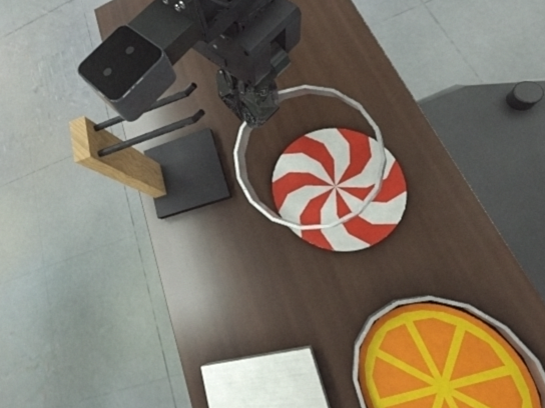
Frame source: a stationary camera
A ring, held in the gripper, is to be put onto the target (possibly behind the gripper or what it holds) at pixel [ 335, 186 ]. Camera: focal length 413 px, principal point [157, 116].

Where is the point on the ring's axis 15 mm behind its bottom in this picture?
[304, 156]
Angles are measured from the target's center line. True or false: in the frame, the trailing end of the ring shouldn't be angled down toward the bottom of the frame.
True
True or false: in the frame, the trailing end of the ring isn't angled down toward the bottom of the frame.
False
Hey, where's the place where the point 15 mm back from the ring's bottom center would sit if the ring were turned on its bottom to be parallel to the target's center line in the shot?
[306, 154]
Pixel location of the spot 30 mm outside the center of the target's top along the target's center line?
[335, 180]
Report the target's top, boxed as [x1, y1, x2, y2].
[272, 128, 406, 250]
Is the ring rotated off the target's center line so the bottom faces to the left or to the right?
Right
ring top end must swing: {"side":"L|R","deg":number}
{"side":"R","deg":10}
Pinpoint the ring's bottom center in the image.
[307, 157]
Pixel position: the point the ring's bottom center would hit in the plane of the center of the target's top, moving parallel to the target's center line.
[310, 166]
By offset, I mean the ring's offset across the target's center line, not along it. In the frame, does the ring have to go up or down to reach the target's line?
It has to go down in the frame.
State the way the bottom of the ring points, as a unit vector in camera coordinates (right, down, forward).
[0.53, 0.19, 0.82]
